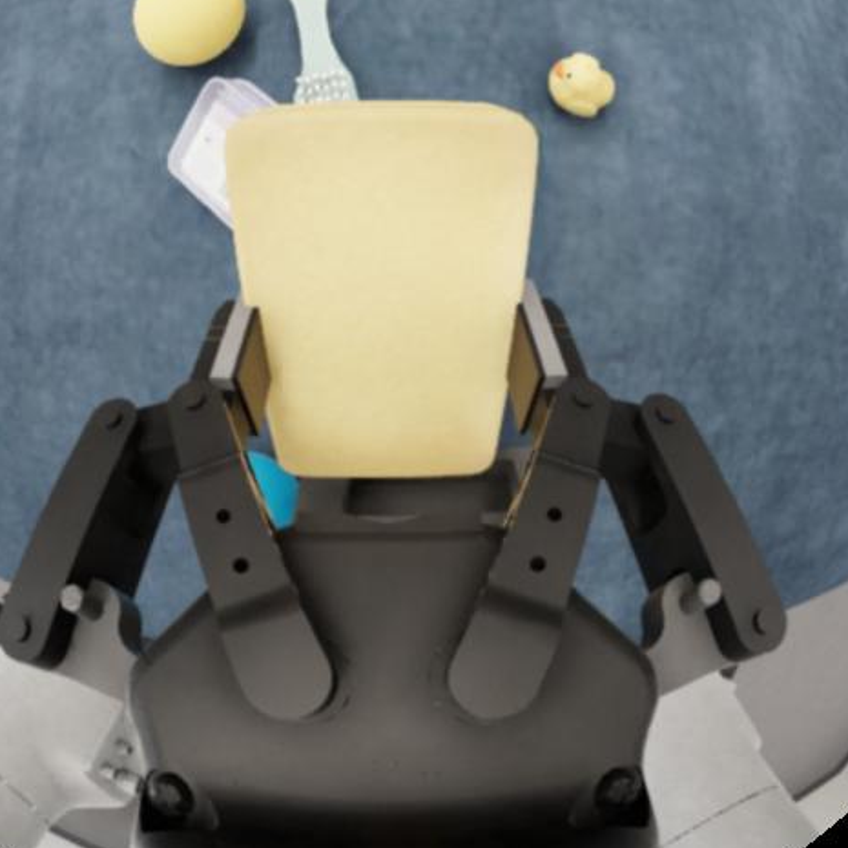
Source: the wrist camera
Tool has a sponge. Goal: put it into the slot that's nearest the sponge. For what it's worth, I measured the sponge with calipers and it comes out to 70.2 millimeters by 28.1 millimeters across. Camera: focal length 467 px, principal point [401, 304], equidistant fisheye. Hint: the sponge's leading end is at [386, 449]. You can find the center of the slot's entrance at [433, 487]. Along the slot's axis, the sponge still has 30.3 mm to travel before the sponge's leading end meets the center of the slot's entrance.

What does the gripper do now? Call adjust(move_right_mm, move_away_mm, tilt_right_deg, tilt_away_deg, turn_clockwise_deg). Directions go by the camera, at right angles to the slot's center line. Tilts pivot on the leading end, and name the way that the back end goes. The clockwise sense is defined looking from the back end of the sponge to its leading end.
adjust(17.7, 9.9, 0, 3, 1)
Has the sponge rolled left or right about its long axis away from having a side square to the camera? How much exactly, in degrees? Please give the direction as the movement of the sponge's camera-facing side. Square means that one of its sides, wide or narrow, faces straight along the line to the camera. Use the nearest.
left, 0.9°
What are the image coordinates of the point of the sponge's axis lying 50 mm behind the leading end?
[383, 326]
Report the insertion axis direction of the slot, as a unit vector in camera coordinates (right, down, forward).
[0.00, 0.90, 0.43]
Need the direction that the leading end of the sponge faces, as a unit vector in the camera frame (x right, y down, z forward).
[0.00, 0.88, 0.48]
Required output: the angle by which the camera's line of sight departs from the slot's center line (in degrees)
42.0°
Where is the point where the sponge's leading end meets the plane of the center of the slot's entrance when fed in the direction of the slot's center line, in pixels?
[387, 504]
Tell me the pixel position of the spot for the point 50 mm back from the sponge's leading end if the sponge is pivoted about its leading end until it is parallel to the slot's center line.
[382, 322]
